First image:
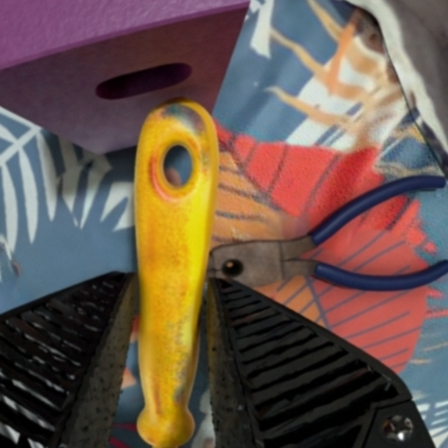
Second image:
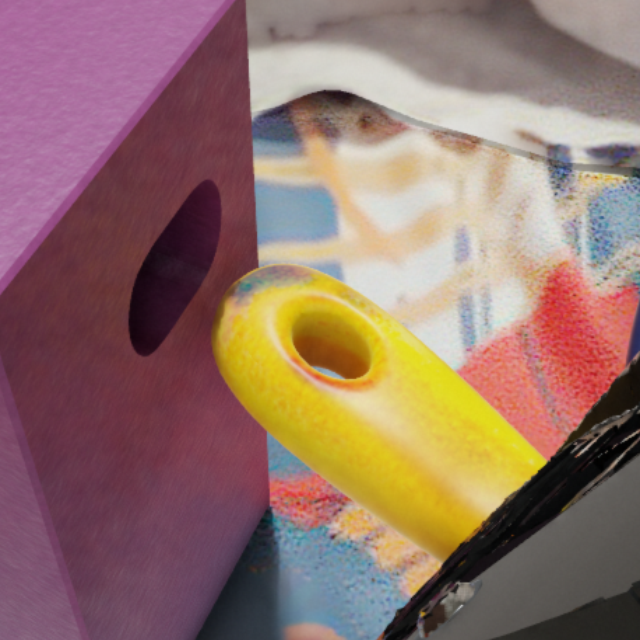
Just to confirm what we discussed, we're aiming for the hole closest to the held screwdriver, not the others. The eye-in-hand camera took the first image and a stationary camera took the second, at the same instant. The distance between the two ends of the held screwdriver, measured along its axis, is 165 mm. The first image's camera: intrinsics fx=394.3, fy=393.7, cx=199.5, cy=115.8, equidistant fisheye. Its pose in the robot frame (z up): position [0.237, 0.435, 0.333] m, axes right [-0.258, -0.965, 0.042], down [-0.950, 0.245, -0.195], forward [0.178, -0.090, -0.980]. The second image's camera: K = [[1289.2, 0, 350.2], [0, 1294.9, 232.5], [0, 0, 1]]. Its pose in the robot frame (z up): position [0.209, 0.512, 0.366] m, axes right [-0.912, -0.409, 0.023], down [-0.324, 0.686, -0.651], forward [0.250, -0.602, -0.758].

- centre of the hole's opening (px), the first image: (144, 82)
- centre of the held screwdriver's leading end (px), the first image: (181, 96)
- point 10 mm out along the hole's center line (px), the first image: (155, 129)
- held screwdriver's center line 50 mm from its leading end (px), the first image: (169, 305)
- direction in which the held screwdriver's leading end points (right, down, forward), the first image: [0.05, -0.99, 0.12]
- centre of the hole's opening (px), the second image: (177, 267)
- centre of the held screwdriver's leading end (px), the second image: (229, 291)
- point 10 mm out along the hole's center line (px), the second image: (258, 298)
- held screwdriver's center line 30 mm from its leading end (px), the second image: (418, 448)
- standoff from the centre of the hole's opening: 2.0 mm
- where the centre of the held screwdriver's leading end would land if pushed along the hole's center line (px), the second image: (214, 285)
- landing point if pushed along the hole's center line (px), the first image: (179, 88)
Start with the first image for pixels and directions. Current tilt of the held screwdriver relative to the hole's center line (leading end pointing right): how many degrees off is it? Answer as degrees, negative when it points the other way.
18
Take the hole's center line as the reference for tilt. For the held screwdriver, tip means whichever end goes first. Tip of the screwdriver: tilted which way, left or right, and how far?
18° to the right
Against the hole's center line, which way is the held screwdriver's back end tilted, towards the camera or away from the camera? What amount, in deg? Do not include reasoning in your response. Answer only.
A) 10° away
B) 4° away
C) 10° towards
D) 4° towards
B
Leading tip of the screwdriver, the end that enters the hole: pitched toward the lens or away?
Toward the lens
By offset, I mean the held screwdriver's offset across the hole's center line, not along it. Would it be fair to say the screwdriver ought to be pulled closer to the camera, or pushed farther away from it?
pulled
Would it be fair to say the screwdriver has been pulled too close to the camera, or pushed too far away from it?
pushed
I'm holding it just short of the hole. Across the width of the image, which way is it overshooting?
To the right.
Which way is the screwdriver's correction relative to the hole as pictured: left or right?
Left
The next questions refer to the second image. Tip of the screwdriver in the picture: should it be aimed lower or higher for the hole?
lower
